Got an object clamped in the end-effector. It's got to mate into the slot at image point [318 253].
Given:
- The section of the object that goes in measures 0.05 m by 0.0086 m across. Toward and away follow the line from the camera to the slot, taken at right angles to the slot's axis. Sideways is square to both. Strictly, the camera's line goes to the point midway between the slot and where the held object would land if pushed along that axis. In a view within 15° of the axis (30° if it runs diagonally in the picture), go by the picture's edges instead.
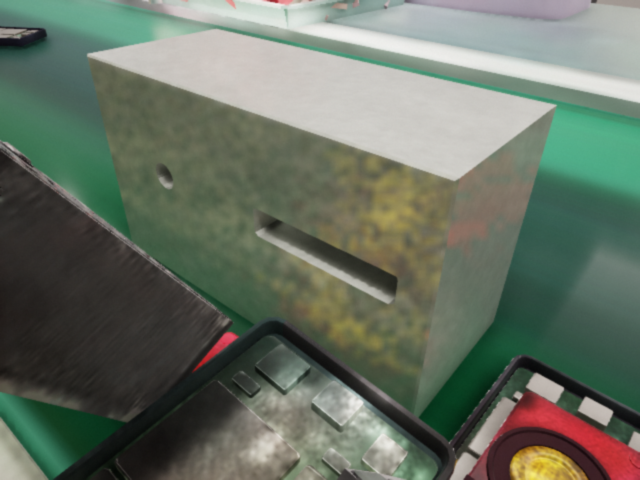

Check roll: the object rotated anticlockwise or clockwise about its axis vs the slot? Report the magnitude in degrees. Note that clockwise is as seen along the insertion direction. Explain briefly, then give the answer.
Across its leading end, its midline runs from (277, 323) to (454, 457)
Matched to the slot, that would run from (278, 330) to (457, 450)
So it's rolled about 6° clockwise
So: 6° clockwise
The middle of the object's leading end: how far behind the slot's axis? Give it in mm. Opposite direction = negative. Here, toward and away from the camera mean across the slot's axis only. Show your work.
Leading end at (357, 383), slot at (318, 253)
Gap along the axis ≈ 27.2 mm
Pushed straight in, it lands at (422, 316)
Its miss has a component of 39.6 px toward the viewer
Scale that way ≈ 2.5 px/mm
Offset = 39.6 / 2.5 = 15.8 mm
So: -15.8
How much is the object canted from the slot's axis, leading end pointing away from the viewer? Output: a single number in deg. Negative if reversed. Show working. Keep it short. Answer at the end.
If it were straight, the object would be seen about 57° from end-on
It's seen about 61° from end-on
Its tail end leans 61 - 57 = 4° away from the viewer, so its leading end points toward the viewer
So: -4
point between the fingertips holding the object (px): (285, 454)
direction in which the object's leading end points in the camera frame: [0.65, -0.47, 0.60]
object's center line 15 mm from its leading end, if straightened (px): (310, 431)
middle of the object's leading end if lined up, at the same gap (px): (246, 302)
